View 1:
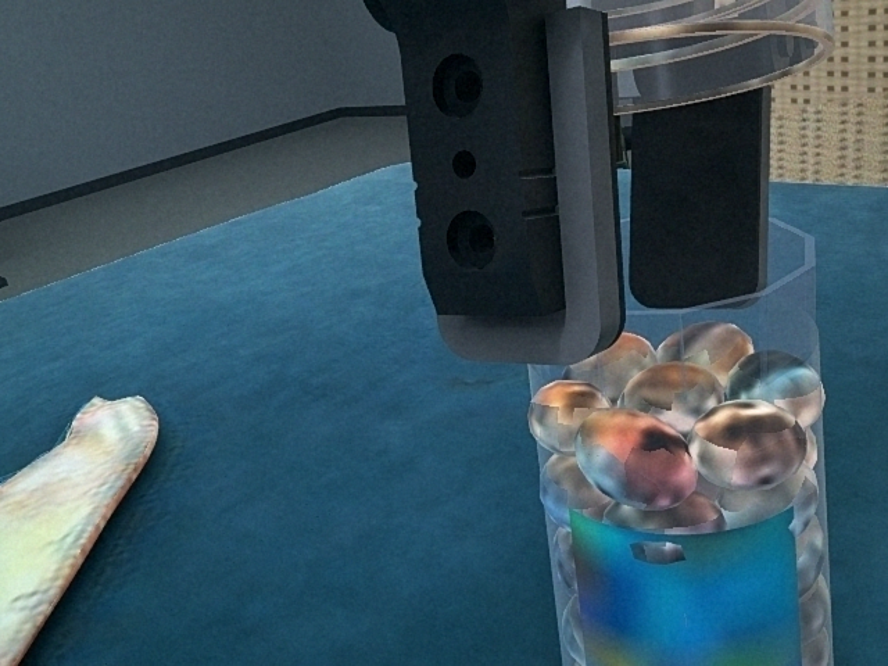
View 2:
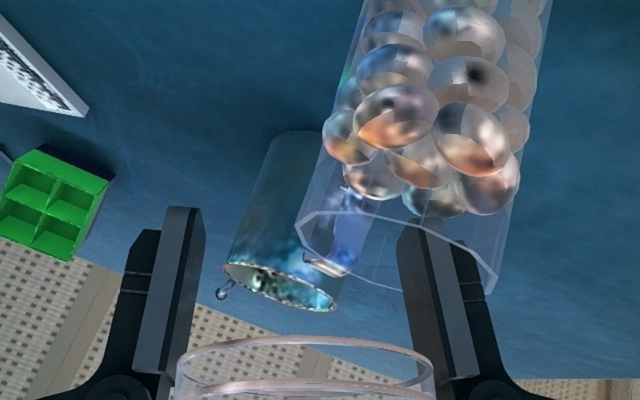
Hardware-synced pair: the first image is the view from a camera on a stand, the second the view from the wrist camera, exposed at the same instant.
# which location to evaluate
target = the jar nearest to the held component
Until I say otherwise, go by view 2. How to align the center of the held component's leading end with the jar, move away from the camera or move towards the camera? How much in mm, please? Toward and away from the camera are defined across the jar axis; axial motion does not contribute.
0 mm

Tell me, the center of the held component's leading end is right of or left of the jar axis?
left

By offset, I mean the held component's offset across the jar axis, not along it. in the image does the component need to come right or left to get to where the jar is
right

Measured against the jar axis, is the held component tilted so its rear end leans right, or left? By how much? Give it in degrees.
17 degrees right

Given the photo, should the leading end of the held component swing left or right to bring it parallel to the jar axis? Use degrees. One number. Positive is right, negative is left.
17

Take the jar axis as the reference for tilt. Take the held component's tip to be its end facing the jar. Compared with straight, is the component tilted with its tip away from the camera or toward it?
It's tilted with its tip away from the camera.
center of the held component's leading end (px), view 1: (622,86)
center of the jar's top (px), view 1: (659,256)
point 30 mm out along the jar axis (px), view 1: (645,72)
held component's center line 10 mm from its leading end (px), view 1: (617,14)
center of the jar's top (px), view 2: (392,259)
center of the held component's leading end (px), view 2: (305,368)
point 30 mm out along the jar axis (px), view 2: (356,385)
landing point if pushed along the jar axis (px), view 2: (345,245)
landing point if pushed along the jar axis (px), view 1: (639,282)
